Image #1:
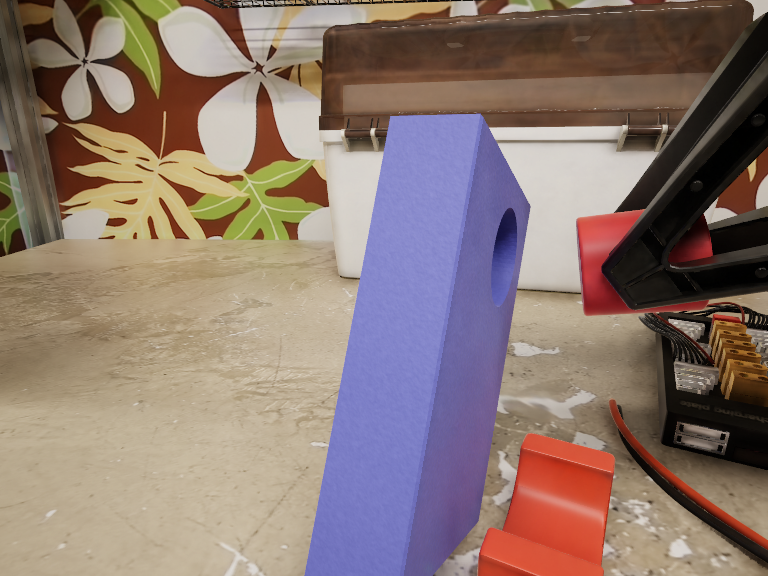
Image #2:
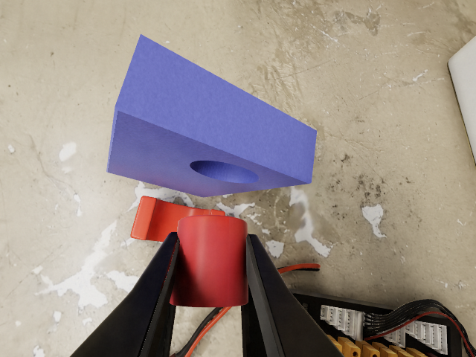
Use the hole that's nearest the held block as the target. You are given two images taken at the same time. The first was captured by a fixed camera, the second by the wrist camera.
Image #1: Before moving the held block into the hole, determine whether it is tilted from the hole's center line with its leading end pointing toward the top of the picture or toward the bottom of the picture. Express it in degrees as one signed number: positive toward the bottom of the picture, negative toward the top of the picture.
12
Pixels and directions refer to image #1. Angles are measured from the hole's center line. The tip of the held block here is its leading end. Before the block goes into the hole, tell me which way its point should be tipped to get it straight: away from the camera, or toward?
Away
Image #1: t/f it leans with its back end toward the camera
false
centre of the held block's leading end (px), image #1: (579, 267)
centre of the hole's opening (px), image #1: (505, 257)
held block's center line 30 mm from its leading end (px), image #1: (696, 256)
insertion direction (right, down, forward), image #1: [-0.89, -0.13, 0.44]
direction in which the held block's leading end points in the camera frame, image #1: [-0.93, 0.08, 0.36]
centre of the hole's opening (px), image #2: (224, 173)
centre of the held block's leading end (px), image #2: (213, 222)
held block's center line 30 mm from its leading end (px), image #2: (209, 301)
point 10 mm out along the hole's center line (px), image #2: (220, 194)
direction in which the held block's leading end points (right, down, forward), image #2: [0.01, -0.92, 0.39]
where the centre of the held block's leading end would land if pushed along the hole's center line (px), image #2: (223, 173)
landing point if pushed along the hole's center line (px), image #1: (504, 258)
